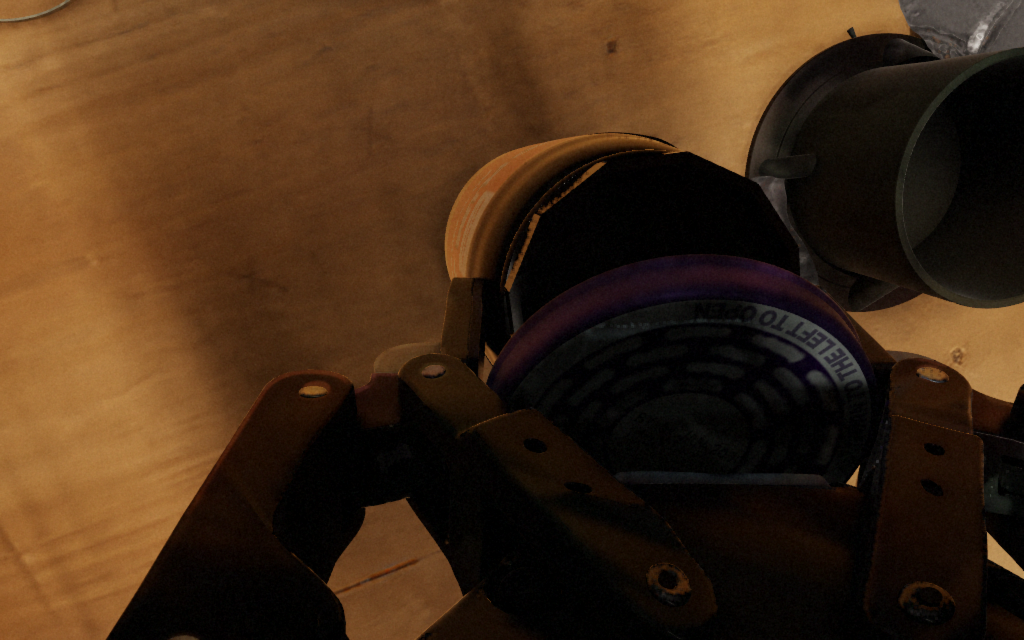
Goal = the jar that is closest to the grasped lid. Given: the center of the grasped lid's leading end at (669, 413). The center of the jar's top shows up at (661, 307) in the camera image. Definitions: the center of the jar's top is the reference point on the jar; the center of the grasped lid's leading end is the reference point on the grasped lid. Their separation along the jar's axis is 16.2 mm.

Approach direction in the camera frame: [-0.15, -0.21, 0.97]
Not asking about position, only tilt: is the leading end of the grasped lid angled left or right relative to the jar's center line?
Right
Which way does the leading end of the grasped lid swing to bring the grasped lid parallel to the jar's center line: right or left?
Left
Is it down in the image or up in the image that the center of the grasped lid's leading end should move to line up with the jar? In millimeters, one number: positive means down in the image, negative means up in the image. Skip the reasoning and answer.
-16.0
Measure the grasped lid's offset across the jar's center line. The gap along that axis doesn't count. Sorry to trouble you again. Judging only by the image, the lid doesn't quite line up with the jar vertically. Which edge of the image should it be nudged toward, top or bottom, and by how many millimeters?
Top, 16.0 mm
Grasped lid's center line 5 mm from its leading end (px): (674, 434)
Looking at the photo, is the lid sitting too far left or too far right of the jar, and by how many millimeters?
Too far left, 3.8 mm
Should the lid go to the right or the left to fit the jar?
It should go to the right.
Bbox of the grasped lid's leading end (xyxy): [482, 253, 863, 531]
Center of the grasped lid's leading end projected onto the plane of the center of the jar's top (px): (640, 386)
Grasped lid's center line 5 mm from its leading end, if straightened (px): (679, 423)
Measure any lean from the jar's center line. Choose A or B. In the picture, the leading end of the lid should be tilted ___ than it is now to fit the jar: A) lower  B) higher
A
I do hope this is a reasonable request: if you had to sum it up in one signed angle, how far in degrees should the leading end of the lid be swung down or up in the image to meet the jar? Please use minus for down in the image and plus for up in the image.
-24°
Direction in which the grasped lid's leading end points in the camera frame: [-0.01, -0.59, 0.81]
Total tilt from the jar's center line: 25°
